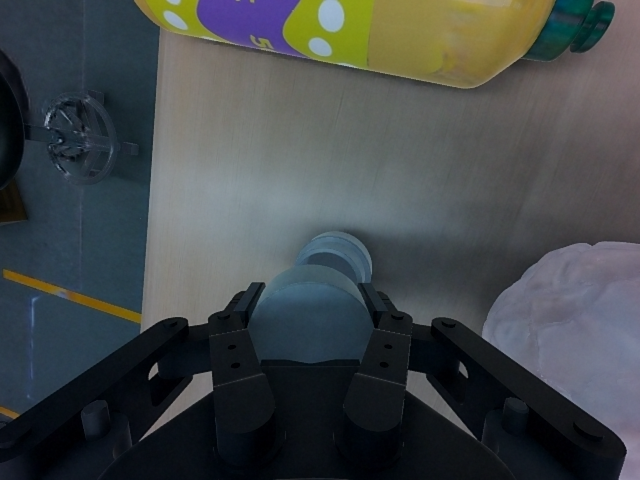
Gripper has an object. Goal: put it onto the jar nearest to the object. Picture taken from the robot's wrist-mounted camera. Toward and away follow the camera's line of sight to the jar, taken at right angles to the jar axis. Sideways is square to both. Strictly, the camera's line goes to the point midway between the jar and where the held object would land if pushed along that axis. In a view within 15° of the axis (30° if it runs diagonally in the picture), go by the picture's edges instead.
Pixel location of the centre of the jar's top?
[325, 283]
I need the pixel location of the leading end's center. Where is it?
[311, 316]
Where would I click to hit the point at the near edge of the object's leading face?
[337, 270]
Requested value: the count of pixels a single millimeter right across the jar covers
1.7
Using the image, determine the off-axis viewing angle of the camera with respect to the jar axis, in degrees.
22.7°
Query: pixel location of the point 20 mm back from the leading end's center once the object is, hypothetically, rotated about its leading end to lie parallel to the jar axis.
[299, 337]
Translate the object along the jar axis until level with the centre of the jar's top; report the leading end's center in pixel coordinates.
[324, 292]
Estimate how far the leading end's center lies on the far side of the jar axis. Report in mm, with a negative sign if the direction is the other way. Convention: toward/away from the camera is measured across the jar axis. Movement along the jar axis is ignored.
+5.2
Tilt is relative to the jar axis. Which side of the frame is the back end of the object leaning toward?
Right
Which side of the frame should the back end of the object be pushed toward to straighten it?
Left
